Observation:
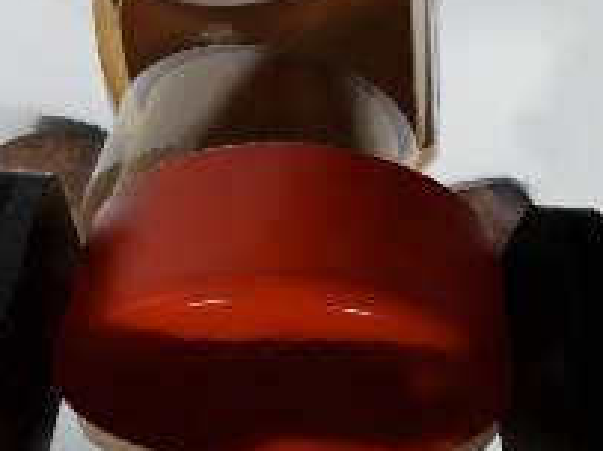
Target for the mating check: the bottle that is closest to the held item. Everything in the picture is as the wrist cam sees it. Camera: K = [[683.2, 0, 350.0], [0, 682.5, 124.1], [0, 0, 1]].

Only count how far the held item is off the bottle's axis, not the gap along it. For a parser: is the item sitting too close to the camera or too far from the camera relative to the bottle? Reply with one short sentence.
It is too close to the camera.
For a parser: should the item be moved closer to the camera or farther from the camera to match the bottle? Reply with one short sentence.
It should be moved farther from the camera.
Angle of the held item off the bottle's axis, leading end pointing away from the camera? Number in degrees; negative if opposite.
1.4
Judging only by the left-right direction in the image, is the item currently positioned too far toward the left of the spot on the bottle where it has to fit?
No
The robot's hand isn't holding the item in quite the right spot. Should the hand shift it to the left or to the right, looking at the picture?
It should shift it to the left.
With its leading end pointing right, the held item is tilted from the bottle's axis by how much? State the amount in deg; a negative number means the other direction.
-3.1
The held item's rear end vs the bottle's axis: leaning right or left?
Right
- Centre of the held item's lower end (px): (297, 271)
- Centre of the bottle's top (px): (249, 251)
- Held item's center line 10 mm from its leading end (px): (291, 358)
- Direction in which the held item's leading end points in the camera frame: [0.01, -0.74, 0.67]
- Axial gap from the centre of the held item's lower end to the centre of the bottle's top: 2.8 mm
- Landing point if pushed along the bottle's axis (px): (300, 249)
